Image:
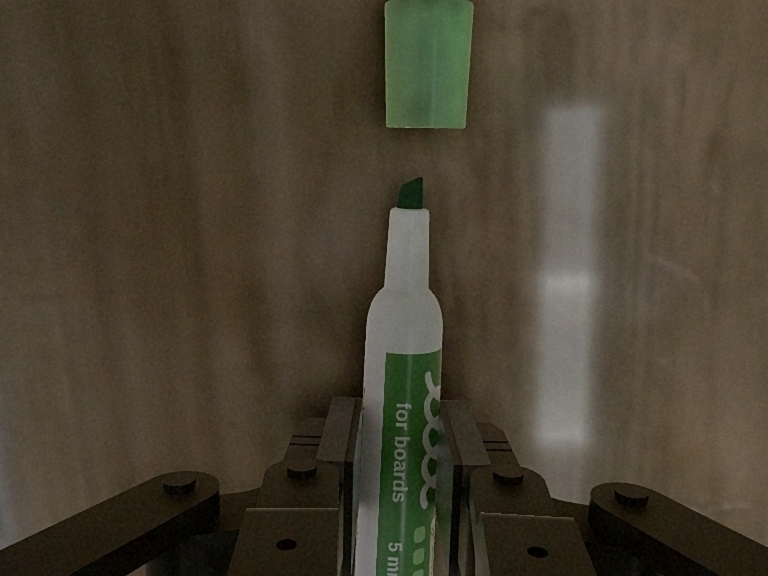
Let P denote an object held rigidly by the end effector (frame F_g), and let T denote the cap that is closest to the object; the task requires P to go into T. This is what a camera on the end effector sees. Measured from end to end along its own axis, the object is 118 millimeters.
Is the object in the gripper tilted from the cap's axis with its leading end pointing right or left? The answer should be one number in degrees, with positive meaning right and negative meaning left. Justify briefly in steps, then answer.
Leading end at [415, 176]
50 mm back along its center line: [404, 411]
If it were straight, that would be at [409, 408]
The difference has a component of 4.5 px left
At about 4.62 px/mm, that's 4.5 / 4.62 = 1.0 mm
Its rear end leans asin(1.0 / 50) = 1° that way, so its leading end points right
=> 1
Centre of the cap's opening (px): [425, 127]
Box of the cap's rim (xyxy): [401, 127, 449, 128]
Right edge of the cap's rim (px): [450, 128]
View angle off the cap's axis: 90°
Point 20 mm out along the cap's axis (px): [422, 227]
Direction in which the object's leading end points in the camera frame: [0.04, -0.98, -0.18]
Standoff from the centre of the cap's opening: 9.6 mm
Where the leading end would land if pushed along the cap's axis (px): [416, 127]
